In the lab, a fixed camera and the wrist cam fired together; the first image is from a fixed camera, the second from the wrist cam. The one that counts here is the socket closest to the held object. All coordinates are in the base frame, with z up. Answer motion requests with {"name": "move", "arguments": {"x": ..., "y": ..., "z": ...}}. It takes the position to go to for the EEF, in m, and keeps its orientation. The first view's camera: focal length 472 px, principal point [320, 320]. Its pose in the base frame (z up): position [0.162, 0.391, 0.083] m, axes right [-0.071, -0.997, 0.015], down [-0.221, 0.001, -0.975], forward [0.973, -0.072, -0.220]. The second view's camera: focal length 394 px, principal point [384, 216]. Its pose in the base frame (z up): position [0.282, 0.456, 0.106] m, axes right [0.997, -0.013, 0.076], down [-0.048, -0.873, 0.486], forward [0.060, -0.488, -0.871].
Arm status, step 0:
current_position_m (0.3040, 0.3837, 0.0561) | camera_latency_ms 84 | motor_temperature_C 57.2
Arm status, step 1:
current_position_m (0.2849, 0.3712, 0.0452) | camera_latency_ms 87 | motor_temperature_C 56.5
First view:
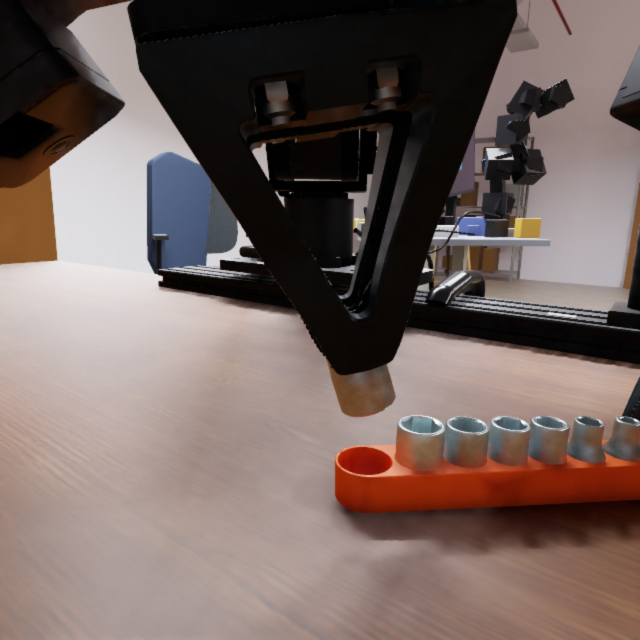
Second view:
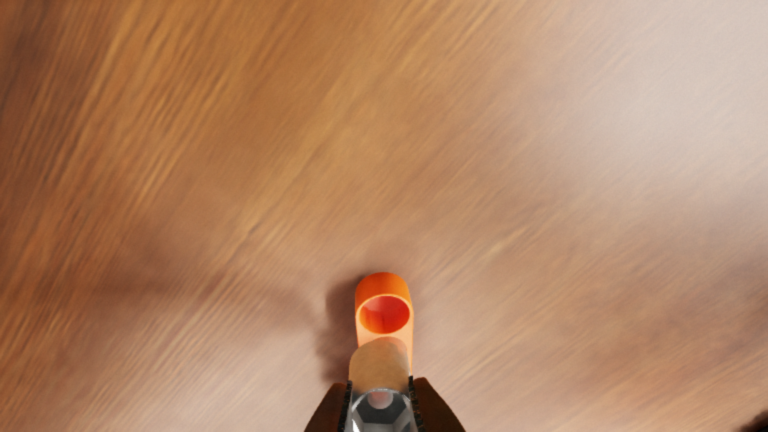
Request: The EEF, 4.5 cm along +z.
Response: {"name": "move", "arguments": {"x": 0.2849, "y": 0.3712, "z": 0.0902}}

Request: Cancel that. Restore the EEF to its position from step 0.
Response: {"name": "move", "arguments": {"x": 0.3040, "y": 0.3837, "z": 0.0561}}

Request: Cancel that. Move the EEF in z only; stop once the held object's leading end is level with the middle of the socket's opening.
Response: {"name": "move", "arguments": {"x": 0.2849, "y": 0.3712, "z": 0.0259}}
